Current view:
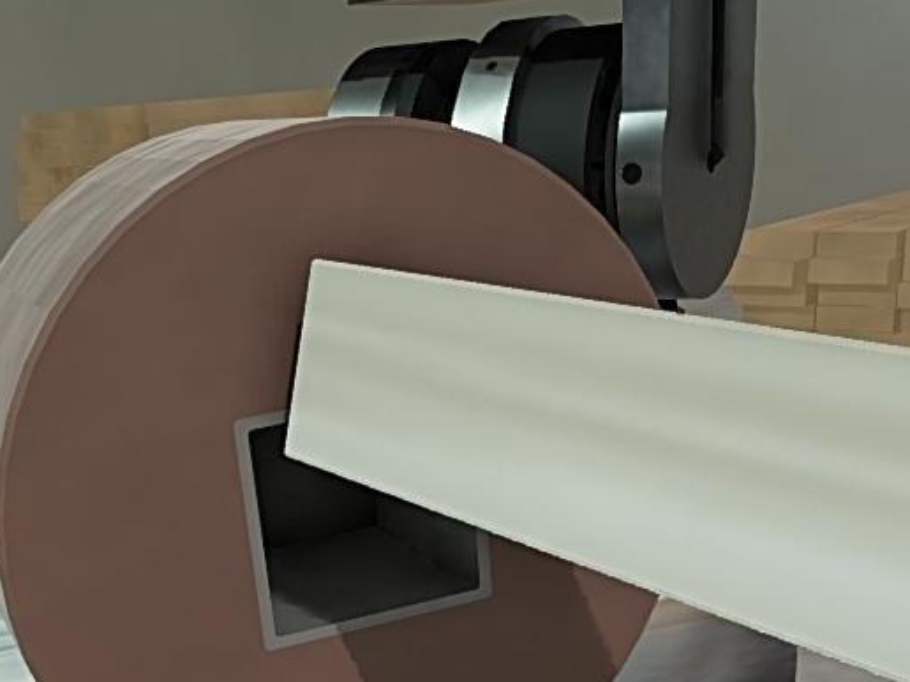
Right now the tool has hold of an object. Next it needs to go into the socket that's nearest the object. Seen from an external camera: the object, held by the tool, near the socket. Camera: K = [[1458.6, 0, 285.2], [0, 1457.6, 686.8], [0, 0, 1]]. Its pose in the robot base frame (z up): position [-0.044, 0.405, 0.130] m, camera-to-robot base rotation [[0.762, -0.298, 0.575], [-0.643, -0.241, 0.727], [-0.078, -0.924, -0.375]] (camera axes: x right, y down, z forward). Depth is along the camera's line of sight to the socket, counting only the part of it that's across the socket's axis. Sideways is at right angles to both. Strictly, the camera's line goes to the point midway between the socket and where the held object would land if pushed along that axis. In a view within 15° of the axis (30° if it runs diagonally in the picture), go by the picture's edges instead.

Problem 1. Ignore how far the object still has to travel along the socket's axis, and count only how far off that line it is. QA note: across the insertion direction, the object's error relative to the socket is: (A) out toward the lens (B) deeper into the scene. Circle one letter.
A
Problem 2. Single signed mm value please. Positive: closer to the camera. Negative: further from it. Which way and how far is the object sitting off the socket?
8
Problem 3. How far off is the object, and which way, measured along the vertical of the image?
12 mm toward the top
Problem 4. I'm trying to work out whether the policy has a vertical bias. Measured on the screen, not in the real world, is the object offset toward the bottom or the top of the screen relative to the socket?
Top
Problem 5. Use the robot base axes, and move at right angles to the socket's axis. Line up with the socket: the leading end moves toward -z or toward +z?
-z
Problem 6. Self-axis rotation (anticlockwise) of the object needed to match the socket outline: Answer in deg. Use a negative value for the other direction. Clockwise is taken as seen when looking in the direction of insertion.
17
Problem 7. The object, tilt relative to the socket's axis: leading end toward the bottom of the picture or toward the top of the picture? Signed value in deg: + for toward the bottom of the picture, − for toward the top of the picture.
5
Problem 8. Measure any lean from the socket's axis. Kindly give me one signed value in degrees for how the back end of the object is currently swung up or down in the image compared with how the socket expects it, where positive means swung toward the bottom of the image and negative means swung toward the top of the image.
-5°
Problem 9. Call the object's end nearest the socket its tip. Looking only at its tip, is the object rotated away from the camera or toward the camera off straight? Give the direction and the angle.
Toward the camera, 11°
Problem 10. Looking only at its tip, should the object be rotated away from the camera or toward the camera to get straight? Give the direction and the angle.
Away from the camera, 11°
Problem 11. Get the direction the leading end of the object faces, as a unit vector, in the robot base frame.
[0.17, 0.98, 0.03]
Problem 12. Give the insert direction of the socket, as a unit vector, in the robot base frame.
[0.37, 0.93, 0.00]
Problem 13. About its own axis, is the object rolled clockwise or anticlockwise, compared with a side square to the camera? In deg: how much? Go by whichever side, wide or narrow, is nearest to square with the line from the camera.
6° anticlockwise
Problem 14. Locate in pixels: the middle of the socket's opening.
(369, 513)
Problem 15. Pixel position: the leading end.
(382, 367)
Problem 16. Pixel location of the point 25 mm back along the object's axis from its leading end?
(569, 414)
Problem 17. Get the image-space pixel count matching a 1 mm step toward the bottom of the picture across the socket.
10.5
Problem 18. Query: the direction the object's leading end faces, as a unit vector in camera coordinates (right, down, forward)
[-0.50, -0.31, 0.80]
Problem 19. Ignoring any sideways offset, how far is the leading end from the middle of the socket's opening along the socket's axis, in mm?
6 mm
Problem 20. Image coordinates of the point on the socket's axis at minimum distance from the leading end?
(395, 529)
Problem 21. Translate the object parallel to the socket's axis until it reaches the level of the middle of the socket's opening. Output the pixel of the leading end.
(356, 358)
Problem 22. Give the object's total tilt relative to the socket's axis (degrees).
12
